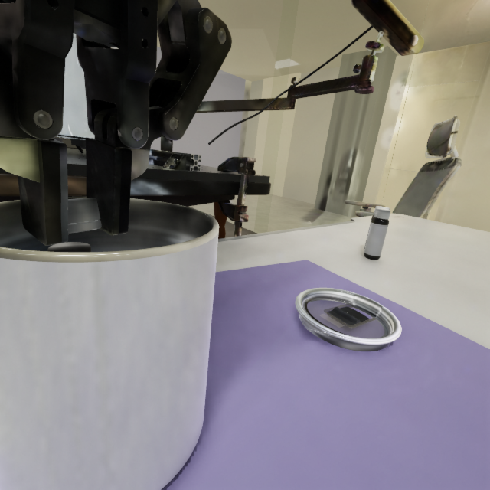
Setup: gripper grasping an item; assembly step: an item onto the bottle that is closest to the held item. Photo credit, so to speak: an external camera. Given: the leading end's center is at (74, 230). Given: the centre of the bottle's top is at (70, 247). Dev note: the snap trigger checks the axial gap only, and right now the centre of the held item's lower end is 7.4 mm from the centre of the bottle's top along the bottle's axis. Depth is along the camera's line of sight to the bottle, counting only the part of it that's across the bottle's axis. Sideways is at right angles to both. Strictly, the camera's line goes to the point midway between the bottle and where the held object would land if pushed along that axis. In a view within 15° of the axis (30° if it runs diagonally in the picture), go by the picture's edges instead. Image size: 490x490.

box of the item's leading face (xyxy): [45, 226, 101, 234]
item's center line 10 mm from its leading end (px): (70, 207)
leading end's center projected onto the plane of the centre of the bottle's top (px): (75, 246)
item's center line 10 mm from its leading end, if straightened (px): (72, 207)

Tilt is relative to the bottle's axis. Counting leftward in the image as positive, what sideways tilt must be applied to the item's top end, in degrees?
-5.0°

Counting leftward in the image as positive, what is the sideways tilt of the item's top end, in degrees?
5.0°

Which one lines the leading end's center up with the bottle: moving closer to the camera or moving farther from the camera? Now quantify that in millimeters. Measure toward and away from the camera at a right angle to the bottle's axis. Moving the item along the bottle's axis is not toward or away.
closer, 1.4 mm

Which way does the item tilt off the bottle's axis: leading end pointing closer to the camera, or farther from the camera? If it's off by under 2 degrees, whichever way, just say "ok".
closer

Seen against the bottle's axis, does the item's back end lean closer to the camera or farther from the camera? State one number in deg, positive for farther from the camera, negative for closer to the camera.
+9.9
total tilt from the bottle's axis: 11.1 degrees
